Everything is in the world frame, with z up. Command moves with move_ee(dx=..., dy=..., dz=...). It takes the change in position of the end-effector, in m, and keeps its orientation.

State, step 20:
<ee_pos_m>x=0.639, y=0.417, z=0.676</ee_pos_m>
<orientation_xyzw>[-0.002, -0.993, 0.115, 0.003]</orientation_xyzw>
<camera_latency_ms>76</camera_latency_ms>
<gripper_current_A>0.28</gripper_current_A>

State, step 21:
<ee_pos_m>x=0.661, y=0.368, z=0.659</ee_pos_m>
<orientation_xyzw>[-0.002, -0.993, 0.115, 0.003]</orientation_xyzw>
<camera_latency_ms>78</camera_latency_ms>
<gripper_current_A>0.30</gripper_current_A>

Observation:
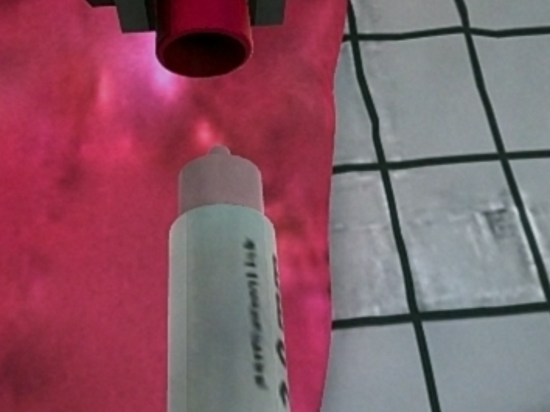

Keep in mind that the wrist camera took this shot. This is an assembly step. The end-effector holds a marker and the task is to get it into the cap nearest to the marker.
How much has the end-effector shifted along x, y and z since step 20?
x=0.022, y=-0.049, z=-0.017
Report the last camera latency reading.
78 ms
